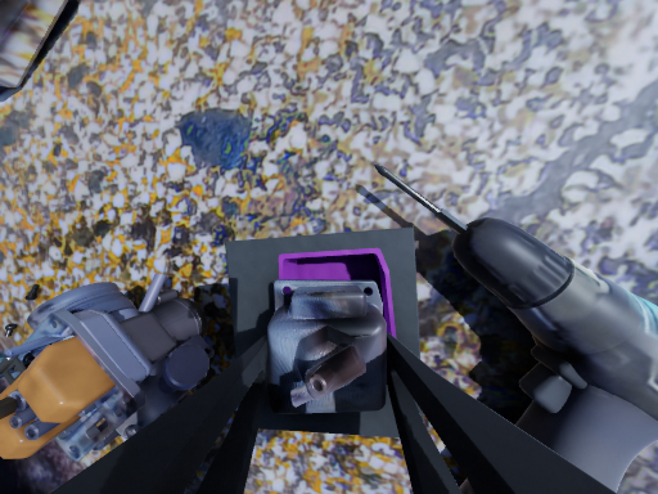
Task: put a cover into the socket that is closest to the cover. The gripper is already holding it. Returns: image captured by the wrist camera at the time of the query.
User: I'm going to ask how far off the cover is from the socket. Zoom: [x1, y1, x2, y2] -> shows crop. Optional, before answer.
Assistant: [200, 170, 490, 460]
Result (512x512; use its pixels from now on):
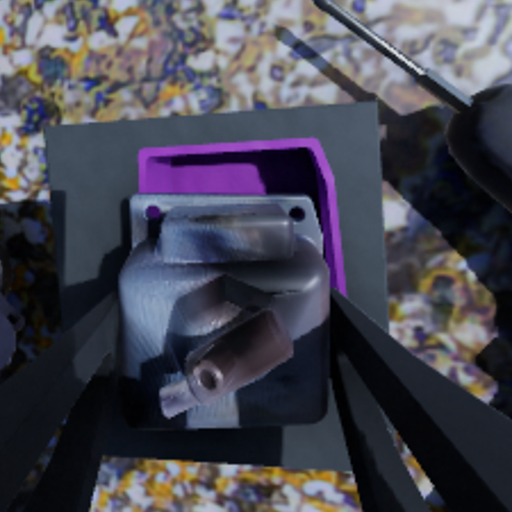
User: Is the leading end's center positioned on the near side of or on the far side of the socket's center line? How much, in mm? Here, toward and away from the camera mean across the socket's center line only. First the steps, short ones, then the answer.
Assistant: Leading end at [227, 300], socket at [241, 257]
Gap along the axis ≈ 5.8 mm
Pushed straight in, it lands at [229, 290]
Its miss has a component of 35.7 px to the far side
Scale that way ≈ 2.96 px/mm
Offset = 35.7 / 2.96 = 12.1 mm
Answer: far side, 12.1 mm
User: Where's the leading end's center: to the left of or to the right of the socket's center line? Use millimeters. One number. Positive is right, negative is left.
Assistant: -0.9
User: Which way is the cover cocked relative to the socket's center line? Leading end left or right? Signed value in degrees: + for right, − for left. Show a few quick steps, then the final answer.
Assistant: Leading end at [227, 300]
30 mm back along its center line: [228, 368]
If it were straight, that would be at [209, 368]
The difference has a component of 18.7 px right
At about 4.49 px/mm, that's 18.7 / 4.49 = 4.2 mm
Its tail end leans asin(4.2 / 30) = 8° that way, so its leading end points left
Answer: -8
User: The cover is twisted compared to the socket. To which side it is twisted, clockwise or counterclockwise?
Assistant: Clockwise
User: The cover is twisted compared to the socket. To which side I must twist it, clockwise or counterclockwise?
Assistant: Counterclockwise
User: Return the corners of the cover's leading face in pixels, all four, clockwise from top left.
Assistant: [131, 191], [325, 194], [319, 404], [131, 403]
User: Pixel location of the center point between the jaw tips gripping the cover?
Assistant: [224, 305]
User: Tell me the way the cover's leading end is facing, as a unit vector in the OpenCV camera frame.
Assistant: [-0.01, -0.05, 1.00]
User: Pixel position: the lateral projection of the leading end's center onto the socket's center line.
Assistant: [239, 264]
